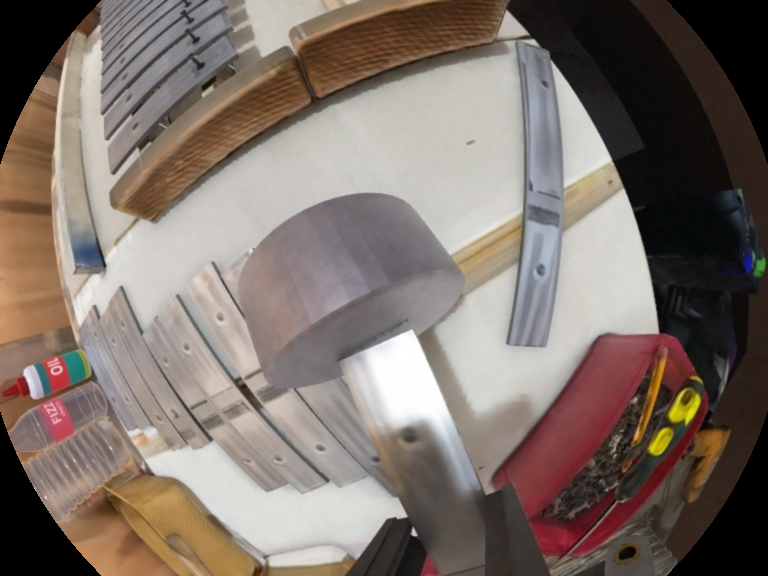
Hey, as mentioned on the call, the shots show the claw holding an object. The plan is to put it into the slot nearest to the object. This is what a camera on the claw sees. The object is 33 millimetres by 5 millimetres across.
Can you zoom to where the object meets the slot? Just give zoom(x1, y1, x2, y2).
zoom(280, 256, 600, 576)
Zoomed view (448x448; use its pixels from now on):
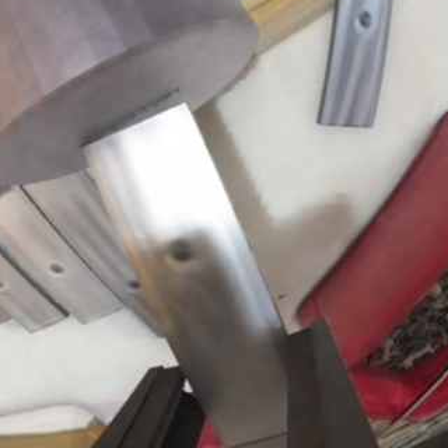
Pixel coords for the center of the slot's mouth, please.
(129, 119)
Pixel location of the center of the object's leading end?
(134, 126)
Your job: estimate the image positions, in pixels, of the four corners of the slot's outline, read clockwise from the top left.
(76, 147), (177, 86), (181, 91), (85, 148)
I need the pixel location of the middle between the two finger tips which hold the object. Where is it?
(245, 376)
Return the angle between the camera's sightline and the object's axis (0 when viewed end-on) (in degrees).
83 deg
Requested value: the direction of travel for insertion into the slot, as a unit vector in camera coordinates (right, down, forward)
[-0.47, -0.80, 0.38]
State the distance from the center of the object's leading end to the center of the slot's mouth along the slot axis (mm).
3.1 mm
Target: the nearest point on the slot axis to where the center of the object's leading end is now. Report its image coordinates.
(134, 128)
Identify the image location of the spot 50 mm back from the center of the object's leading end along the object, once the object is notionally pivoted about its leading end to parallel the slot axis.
(221, 280)
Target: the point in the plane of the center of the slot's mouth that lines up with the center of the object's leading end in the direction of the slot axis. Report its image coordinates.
(129, 116)
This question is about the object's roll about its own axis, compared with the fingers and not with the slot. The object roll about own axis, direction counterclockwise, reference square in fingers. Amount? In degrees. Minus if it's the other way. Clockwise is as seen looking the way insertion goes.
-5
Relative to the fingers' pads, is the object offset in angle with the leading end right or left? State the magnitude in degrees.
Right, 1 deg
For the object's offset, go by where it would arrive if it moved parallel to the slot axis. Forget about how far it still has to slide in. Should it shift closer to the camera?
No
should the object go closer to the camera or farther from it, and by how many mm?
farther from the camera, 2.7 mm
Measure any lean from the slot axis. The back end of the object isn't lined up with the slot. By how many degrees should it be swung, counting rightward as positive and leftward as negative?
+6°
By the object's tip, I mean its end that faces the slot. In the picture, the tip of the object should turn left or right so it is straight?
left
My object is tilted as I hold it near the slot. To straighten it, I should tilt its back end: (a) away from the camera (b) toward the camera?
b
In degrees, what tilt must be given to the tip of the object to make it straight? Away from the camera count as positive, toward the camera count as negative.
+6°
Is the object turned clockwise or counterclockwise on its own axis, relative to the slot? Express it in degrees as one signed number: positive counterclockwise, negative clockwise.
1
